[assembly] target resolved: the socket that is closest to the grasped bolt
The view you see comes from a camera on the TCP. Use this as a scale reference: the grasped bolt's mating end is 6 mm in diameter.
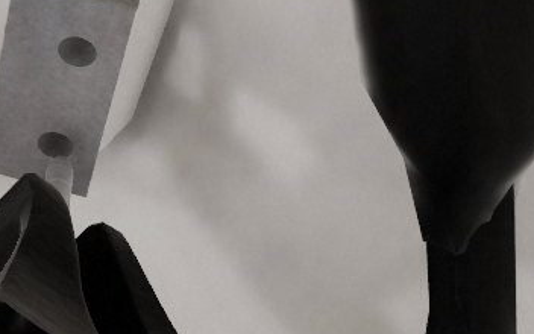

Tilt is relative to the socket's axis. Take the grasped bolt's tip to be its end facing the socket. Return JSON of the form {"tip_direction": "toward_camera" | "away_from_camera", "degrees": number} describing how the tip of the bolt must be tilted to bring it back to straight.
{"tip_direction": "toward_camera", "degrees": 9}

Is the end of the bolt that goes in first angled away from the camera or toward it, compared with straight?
away

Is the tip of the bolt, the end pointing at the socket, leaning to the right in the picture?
No

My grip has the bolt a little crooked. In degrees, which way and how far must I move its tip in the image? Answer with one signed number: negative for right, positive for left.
-5°

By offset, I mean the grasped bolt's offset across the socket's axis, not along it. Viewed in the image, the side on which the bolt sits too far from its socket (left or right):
Right

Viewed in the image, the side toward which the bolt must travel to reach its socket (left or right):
Left
